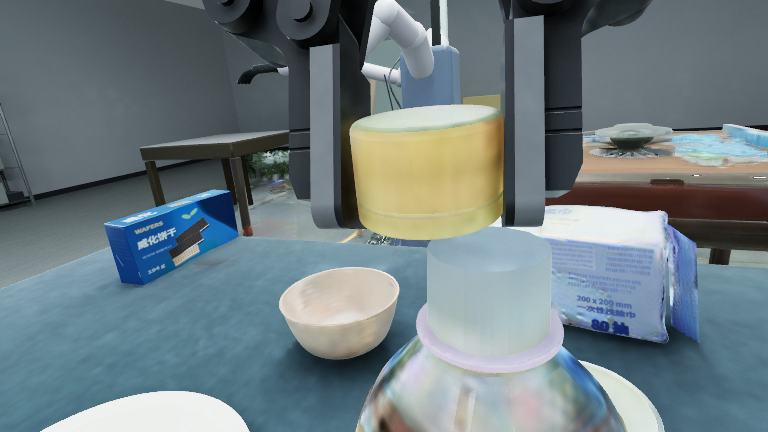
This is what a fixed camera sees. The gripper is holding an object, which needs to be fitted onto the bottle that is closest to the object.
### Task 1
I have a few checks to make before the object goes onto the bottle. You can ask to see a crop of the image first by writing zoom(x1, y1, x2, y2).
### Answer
zoom(250, 0, 620, 370)
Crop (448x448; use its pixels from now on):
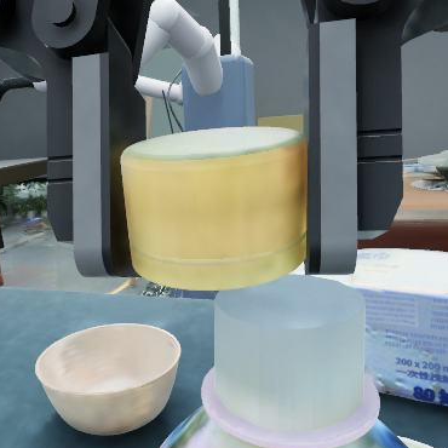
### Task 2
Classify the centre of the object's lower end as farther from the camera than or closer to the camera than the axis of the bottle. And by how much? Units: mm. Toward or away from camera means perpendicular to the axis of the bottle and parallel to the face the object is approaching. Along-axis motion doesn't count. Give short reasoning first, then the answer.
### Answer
Lower end at [217, 253], bottle at [287, 297]
Gap along the axis ≈ 8.9 mm
Pushed straight on, it lands at [219, 298]
Its miss has a component of 0.2 px farther from the camera
Scale that way ≈ 1.96 px/mm
Offset = 0.2 / 1.96 = 0.1 mm
Final answer: farther, 0.1 mm
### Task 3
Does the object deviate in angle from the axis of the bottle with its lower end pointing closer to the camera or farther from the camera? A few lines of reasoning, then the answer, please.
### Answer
If it were straight, the object would be seen about 74° from end-on
It's seen about 68° from end-on
Its tail end leans 74 - 68 = 6° closer to the camera, so its lower end points farther from the camera
Final answer: farther
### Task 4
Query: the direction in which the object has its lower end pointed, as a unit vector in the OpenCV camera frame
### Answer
[0.10, 0.92, 0.37]
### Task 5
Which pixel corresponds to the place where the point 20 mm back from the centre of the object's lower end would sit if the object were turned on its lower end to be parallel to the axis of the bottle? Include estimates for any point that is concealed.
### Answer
[211, 144]
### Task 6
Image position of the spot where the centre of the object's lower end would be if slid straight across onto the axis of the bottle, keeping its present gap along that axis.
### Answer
[286, 251]
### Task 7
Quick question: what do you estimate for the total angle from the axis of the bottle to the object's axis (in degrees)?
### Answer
5°
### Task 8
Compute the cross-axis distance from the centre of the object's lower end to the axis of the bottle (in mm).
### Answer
12.6 mm
